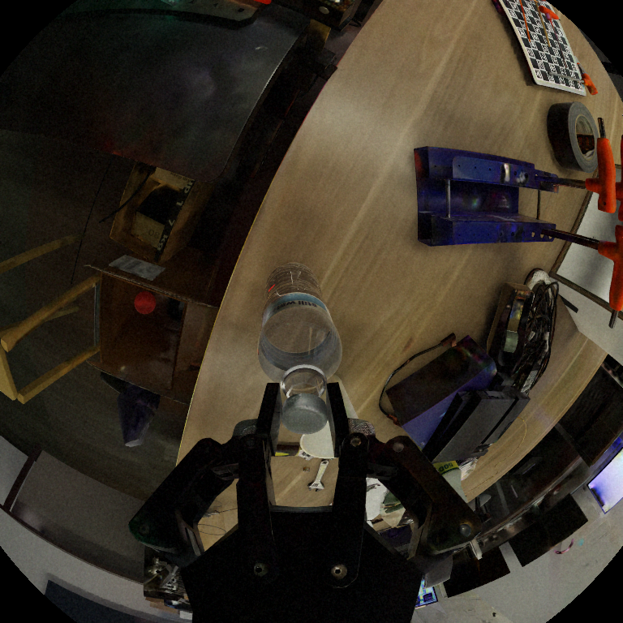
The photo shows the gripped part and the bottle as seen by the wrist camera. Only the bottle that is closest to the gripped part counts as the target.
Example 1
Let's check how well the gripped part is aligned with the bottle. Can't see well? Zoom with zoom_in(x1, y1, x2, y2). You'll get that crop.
zoom_in(260, 350, 360, 450)
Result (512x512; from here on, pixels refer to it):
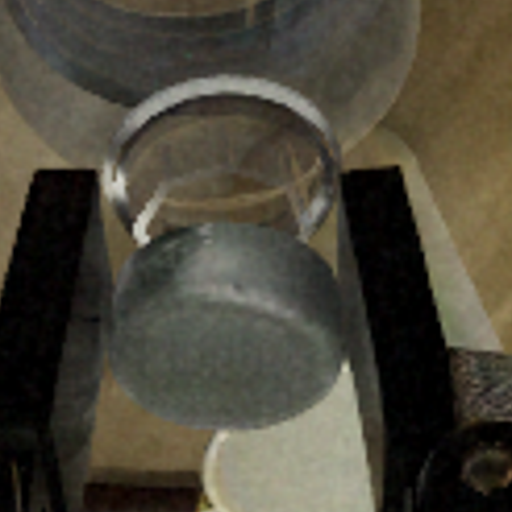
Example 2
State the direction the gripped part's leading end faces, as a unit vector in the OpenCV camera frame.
[-0.03, -0.49, 0.87]
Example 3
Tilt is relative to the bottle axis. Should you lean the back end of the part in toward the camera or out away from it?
toward
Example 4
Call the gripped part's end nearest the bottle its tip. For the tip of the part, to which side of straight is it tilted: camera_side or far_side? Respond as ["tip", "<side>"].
["tip", "camera_side"]
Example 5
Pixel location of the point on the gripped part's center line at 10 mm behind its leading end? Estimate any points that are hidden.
x=227, y=366
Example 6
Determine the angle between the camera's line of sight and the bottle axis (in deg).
44°
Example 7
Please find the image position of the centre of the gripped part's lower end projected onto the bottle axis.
x=228, y=278
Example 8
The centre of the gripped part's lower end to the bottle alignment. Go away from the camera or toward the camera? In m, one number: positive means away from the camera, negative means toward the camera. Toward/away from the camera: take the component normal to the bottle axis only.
-0.0033
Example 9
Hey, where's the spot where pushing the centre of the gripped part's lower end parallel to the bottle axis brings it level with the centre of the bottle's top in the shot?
x=221, y=250
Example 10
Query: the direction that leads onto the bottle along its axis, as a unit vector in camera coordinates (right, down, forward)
[-0.09, -0.44, 0.89]
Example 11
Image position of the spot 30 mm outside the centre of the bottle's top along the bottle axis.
x=245, y=428
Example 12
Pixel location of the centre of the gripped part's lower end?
x=226, y=298
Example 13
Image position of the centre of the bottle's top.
x=223, y=229
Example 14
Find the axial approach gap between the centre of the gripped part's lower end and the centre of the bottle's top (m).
0.0080 m
